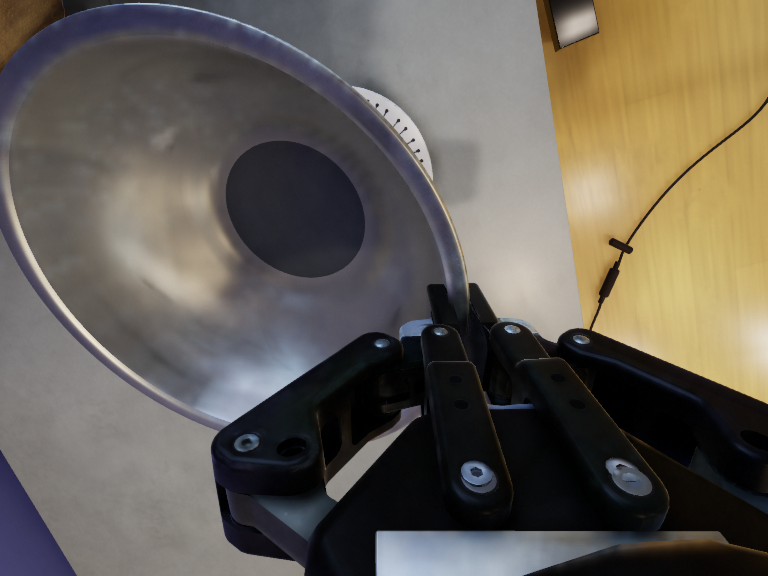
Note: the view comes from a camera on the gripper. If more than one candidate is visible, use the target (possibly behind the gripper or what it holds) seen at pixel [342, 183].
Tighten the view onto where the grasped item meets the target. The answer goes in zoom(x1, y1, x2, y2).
zoom(70, 0, 440, 370)
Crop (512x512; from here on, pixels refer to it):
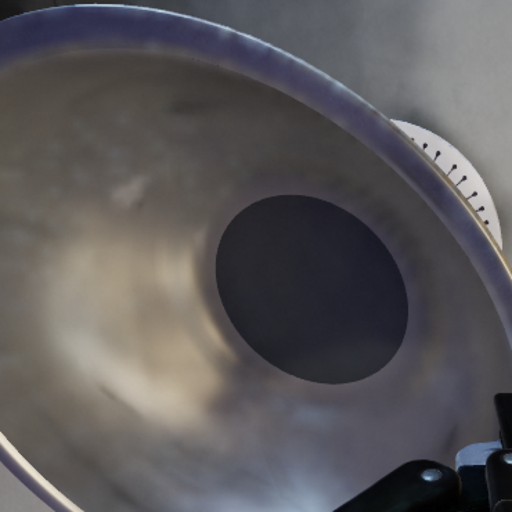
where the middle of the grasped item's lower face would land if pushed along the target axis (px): (324,291)
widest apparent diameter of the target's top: 258 px
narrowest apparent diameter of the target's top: 243 px
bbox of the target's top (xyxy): [255, 118, 501, 373]

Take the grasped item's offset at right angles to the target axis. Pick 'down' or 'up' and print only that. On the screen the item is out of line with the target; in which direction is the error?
down
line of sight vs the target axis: 10°
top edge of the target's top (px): (373,117)

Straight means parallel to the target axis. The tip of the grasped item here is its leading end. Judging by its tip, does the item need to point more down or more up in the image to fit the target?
down

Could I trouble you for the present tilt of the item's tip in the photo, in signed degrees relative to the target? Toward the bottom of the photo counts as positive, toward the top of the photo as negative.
-18°
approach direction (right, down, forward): [0.06, -0.29, 0.95]
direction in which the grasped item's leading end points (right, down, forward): [0.22, -0.57, 0.79]

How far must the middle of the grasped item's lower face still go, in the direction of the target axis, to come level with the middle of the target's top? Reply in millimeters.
Can't tell exactly when looking along the axis: roughly 10 to 37 mm. A look from the side would settle it.
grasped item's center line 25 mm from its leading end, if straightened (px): (292,307)
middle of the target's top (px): (377,253)
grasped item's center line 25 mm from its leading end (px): (284,327)

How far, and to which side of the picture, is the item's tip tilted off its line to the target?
9° to the right

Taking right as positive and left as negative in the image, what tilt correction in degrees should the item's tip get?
-9°

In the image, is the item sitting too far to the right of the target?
No

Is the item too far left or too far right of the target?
left
